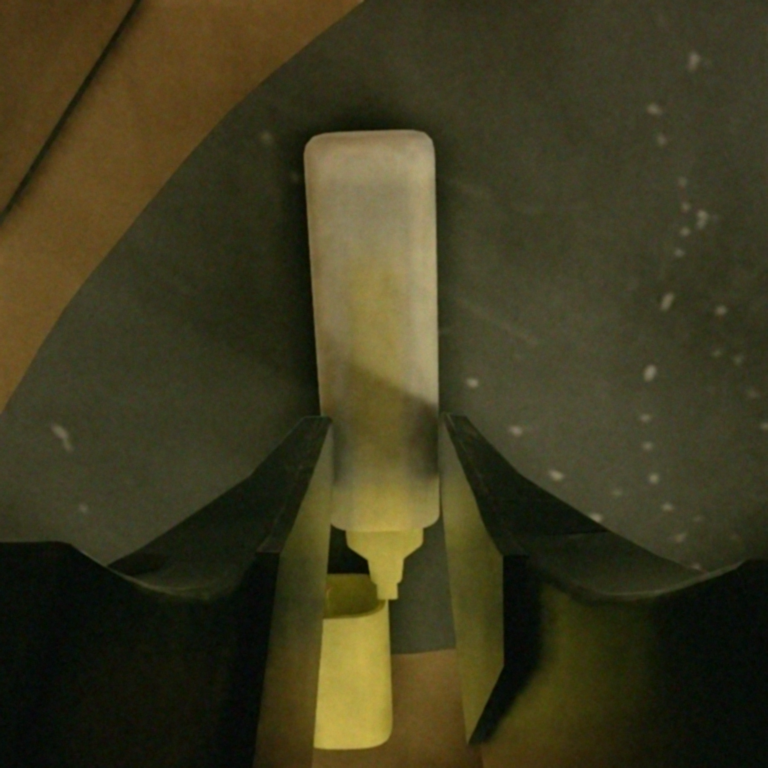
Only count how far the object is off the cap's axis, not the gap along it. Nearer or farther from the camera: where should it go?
farther
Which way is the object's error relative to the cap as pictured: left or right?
Right
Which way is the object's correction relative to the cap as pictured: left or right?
Left
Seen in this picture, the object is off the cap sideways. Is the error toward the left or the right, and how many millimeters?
Toward the right, 12 mm
